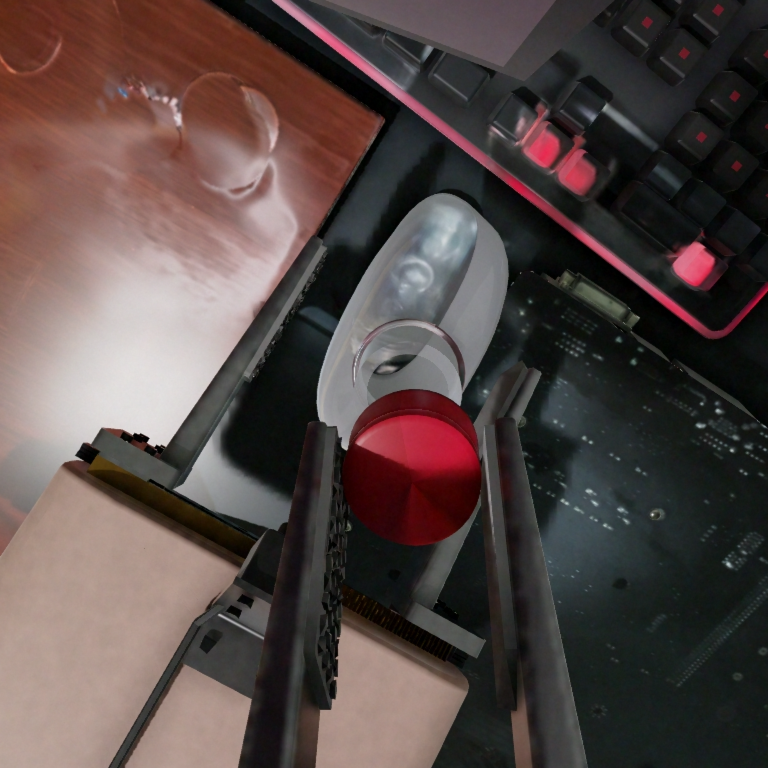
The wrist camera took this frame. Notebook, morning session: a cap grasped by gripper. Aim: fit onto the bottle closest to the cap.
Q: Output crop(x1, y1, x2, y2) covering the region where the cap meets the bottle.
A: crop(190, 300, 520, 630)
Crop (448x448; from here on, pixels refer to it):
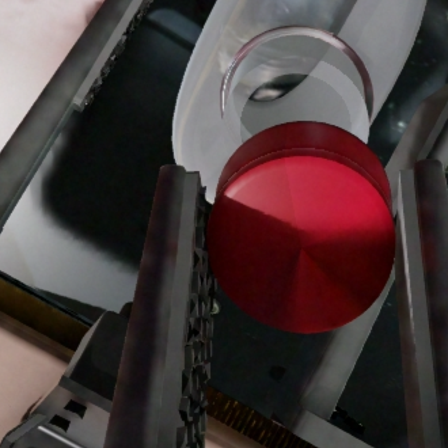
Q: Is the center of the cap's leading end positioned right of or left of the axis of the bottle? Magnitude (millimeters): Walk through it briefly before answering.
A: Leading end at (304, 206), bottle at (295, 127)
Gap along the axis ≈ 3.3 mm
Pushed straight on, it lands at (304, 199)
Its miss has a component of 10.6 px right
Scale that way ≈ 5.81 px/mm
Offset = 10.6 / 5.81 = 1.8 mm
Final answer: 1.8 mm right
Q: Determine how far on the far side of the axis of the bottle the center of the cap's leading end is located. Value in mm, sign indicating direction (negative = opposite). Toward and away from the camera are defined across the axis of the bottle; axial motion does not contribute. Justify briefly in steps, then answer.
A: Leading end at (304, 206), bottle at (295, 127)
Gap along the axis ≈ 3.3 mm
Pushed straight on, it lands at (304, 199)
Its miss has a component of 71.2 px away from the camera
Scale that way ≈ 5.51 px/mm
Offset = 71.2 / 5.51 = 12.9 mm
Final answer: 12.9
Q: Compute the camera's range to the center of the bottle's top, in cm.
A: 17.2 cm
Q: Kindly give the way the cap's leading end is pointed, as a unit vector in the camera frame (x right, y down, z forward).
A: [0.06, -0.27, 0.96]
